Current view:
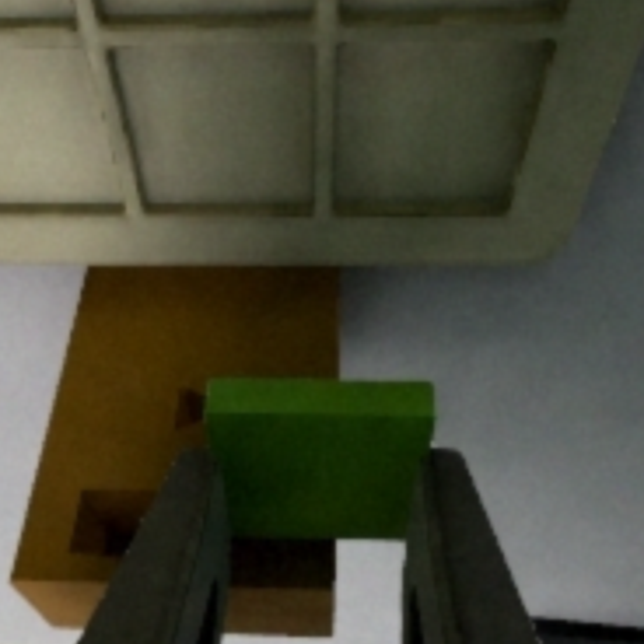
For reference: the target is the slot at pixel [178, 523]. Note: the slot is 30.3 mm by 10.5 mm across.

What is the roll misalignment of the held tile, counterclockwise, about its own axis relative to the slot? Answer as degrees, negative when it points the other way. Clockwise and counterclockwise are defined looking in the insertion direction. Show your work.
Across its leading end, its midline runs from (225, 520) to (410, 525)
Matched to the slot, that would run from (225, 520) to (410, 526)
So it's rolled about 1° counterclockwise
=> 1

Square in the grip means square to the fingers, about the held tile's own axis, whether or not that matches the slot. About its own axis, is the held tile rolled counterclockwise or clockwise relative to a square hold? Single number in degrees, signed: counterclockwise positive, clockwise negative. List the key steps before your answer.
Across its leading end, its midline runs from (225, 520) to (410, 525)
Square in the fingers, that would run from (225, 519) to (410, 526)
So it's rolled about 1° counterclockwise
=> 1

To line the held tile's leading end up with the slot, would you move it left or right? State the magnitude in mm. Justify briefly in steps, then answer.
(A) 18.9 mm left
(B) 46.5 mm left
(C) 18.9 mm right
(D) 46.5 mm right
Leading end at (316, 523), slot at (178, 523)
Gap along the axis ≈ 4.0 mm
Pushed straight in, it lands at (317, 535)
Its miss has a component of 133.5 px right
Scale that way ≈ 7.07 px/mm
Offset = 133.5 / 7.07 = 18.9 mm
=> A

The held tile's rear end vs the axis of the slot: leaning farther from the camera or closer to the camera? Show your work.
Leading end at (316, 523)
20 mm back along its center line: (319, 426)
If it were straight, that would be at (315, 444)
The difference has a component of 17.7 px farther from the camera
At about 7.47 px/mm, that's 17.7 / 7.47 = 2.4 mm
Its rear end leans asin(2.4 / 20) = 7° that way, so its leading end points closer to the camera
=> farther

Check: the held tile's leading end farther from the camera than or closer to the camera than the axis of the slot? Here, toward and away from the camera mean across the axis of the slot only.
closer

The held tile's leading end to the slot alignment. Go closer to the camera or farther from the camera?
farther
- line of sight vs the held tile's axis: 34 degrees
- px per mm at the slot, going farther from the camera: 6.2
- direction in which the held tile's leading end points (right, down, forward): [0.03, 0.60, 0.80]
